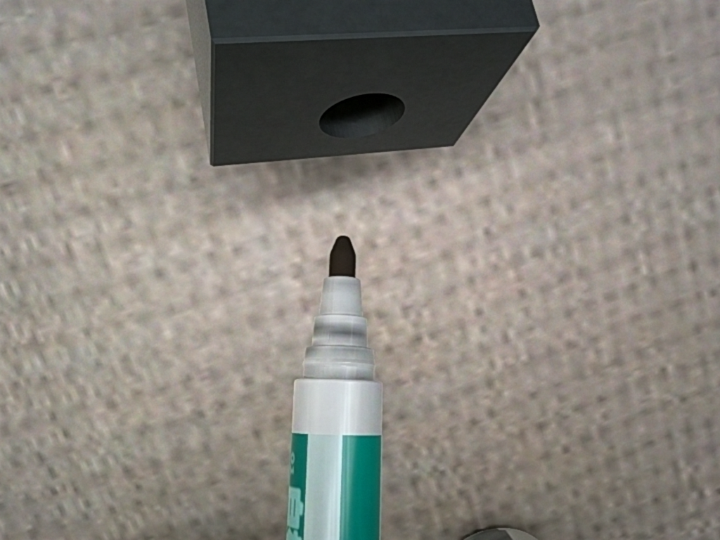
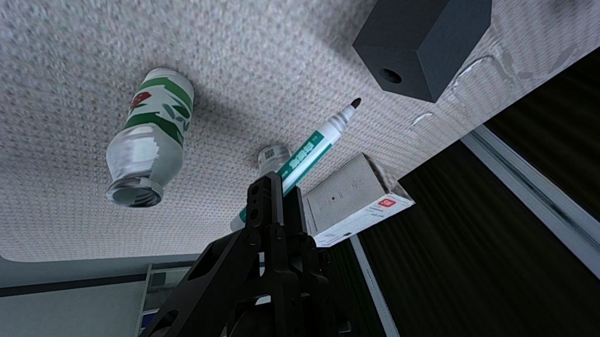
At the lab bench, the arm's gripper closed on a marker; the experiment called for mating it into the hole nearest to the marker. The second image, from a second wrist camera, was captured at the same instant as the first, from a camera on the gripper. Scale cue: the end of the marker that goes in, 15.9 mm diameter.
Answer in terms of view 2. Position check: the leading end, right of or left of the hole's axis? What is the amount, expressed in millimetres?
8.8 mm left

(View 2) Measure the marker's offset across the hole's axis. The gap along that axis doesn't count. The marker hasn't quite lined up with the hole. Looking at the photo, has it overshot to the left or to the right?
It has overshot to the left.

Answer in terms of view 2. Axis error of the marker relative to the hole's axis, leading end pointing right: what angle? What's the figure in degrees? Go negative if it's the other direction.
11.5

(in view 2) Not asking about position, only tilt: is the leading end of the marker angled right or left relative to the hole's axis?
right

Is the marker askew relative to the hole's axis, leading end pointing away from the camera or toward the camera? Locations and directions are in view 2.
away

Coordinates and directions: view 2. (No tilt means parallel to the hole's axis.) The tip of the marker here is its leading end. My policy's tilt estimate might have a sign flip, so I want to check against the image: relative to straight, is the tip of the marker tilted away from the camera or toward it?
The tip is tilted away from the camera.
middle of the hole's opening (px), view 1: (362, 116)
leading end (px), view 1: (343, 236)
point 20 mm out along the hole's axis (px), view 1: (383, 215)
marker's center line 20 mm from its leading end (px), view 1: (339, 343)
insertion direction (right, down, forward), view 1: [-0.19, -0.95, 0.26]
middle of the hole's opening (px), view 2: (389, 76)
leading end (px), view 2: (360, 98)
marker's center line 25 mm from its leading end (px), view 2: (334, 126)
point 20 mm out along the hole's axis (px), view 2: (372, 103)
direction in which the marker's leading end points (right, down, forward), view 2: [0.68, -0.73, -0.11]
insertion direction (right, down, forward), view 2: [0.50, -0.84, -0.19]
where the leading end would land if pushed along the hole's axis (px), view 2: (378, 69)
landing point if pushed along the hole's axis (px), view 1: (323, 134)

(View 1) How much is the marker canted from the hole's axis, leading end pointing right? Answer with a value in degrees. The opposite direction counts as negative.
12.8

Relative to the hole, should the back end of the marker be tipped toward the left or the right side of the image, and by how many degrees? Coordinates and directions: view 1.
Toward the right side, 12.8 degrees
